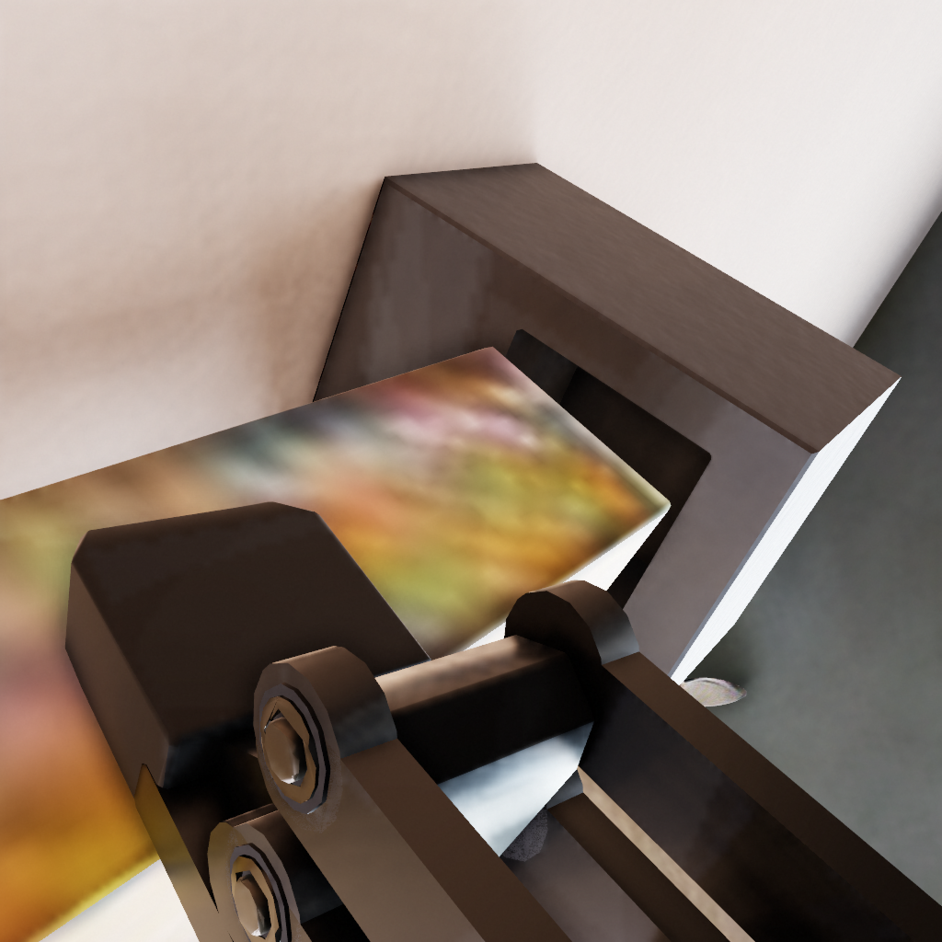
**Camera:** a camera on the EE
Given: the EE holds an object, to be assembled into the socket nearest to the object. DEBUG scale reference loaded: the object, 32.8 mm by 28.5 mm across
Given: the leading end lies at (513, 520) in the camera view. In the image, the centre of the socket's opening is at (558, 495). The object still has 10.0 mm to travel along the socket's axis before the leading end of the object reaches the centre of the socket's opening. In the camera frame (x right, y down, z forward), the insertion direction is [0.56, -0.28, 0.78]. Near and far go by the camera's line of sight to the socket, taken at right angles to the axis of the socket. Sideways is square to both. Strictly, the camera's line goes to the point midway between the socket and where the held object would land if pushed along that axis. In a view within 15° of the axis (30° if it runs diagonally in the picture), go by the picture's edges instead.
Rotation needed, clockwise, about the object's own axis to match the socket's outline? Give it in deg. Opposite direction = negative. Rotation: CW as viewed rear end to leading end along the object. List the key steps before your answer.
Across its leading end, its midline runs from (433, 445) to (599, 601)
Matched to the socket, that would run from (428, 454) to (605, 592)
So it's rolled about 6° clockwise
=> -6
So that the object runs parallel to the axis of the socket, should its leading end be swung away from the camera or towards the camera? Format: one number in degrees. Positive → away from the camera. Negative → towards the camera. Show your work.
If it were straight, the object would be seen about 38° from end-on
It's seen about 39° from end-on
Its rear end leans 39 - 38 = 1° away from the camera, so its leading end points towards the camera
=> 1
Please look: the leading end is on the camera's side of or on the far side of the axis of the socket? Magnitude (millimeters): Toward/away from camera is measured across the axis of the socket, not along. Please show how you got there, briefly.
Leading end at (513, 520), socket at (558, 495)
Gap along the axis ≈ 10.0 mm
Pushed straight in, it lands at (554, 496)
Its miss has a component of 3.7 px away from the camera
Scale that way ≈ 6.35 px/mm
Offset = 3.7 / 6.35 = 0.6 mm
=> far side, 0.6 mm
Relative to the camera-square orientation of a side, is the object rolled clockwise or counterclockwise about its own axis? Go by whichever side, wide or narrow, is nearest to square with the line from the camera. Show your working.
Across its leading end, its midline runs from (433, 445) to (599, 601)
Square to the camera, that would run from (457, 418) to (571, 624)
So it's rolled about 22° counterclockwise
=> counterclockwise
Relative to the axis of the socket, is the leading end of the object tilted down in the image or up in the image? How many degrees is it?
down, 1°
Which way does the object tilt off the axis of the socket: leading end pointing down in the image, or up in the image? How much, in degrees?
down, 1°
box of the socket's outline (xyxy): [432, 326, 713, 654]
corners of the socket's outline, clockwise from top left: (518, 326), (713, 455), (595, 654), (432, 527)
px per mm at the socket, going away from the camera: 6.4
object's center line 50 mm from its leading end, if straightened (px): (200, 710)
